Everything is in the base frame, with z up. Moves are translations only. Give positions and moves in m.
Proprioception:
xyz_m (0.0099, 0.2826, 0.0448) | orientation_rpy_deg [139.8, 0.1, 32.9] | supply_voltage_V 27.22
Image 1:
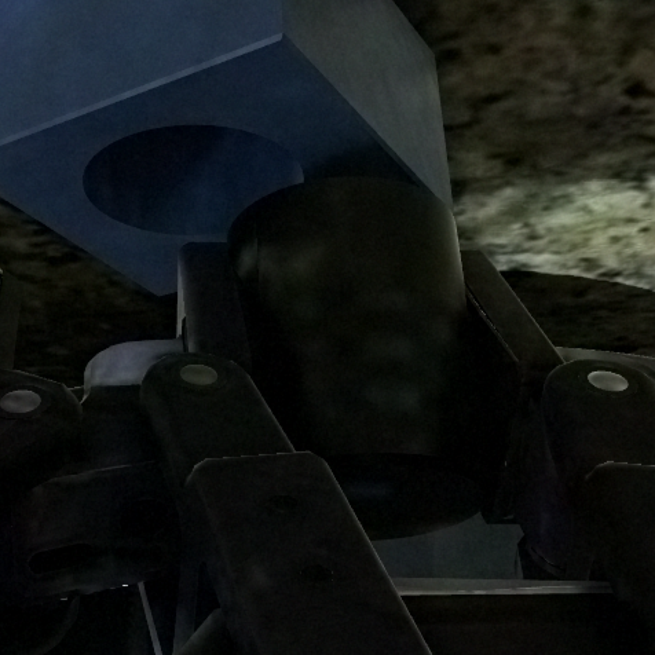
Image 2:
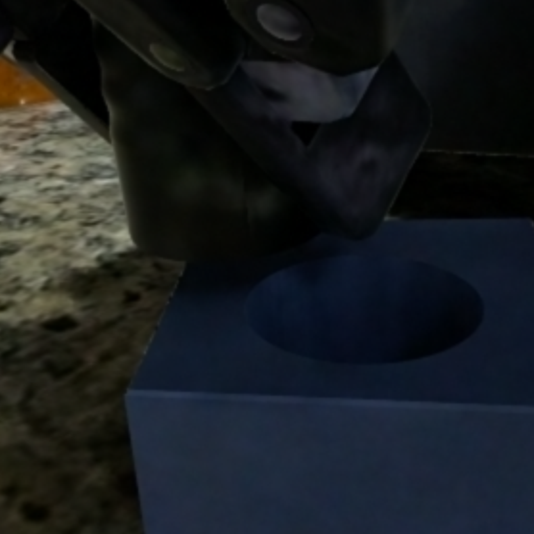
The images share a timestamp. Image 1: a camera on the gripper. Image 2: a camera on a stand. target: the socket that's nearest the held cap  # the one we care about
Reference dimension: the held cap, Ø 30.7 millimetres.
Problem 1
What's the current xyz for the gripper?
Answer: (0.0099, 0.2826, 0.0448)
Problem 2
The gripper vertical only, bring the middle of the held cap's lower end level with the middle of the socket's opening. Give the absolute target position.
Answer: (0.0099, 0.2826, 0.0348)
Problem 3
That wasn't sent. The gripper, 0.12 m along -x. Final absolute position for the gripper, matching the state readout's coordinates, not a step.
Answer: (-0.1101, 0.2826, 0.0448)
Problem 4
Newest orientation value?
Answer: [139.8, 0.1, 32.9]
